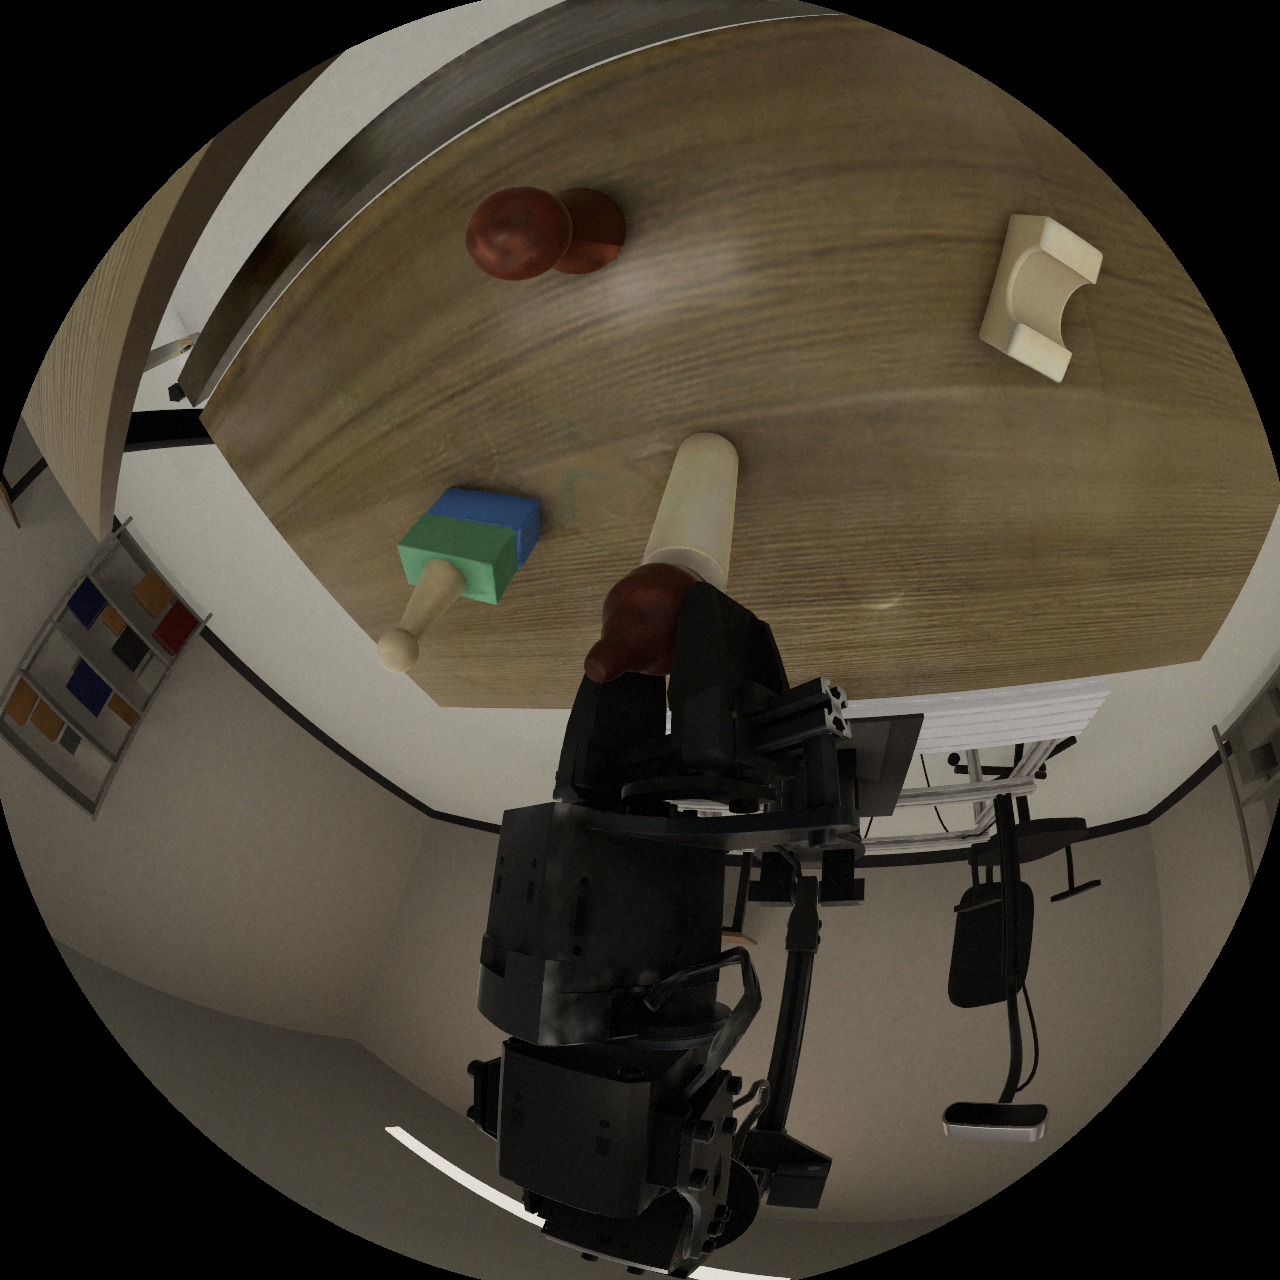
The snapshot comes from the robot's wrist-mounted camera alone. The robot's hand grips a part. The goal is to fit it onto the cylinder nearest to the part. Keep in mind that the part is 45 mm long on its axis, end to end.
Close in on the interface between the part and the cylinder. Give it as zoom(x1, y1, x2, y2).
zoom(530, 490, 810, 770)
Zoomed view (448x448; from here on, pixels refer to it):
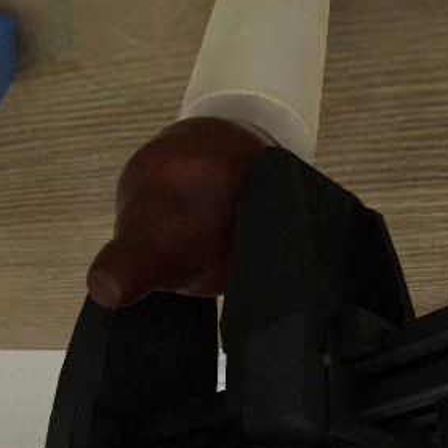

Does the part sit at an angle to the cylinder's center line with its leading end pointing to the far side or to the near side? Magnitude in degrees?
16° to the far side

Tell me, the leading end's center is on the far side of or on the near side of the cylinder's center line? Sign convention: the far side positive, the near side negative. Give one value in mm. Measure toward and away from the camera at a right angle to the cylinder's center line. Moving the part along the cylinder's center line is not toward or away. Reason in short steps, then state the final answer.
Leading end at [239, 179], cylinder at [243, 149]
Gap along the axis ≈ 8.4 mm
Pushed straight on, it lands at [245, 150]
Its miss has a component of 1.0 px to the far side
Scale that way ≈ 3.53 px/mm
Offset = 1.0 / 3.53 = 0.3 mm
So: 0.3

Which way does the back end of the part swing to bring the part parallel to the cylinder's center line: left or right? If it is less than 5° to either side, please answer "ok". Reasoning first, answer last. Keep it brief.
Leading end at [239, 179]
30 mm back along its center line: [155, 246]
If it were straight, that would be at [212, 301]
The difference has a component of 66.2 px left
At about 5.91 px/mm, that's 66.2 / 5.91 = 11.2 mm
Its back end leans asin(11.2 / 30) = 22° that way, so its leading end points right
So: Right
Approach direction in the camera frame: [0.21, -0.75, 0.62]
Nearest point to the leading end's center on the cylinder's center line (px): [237, 177]
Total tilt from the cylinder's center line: 27°
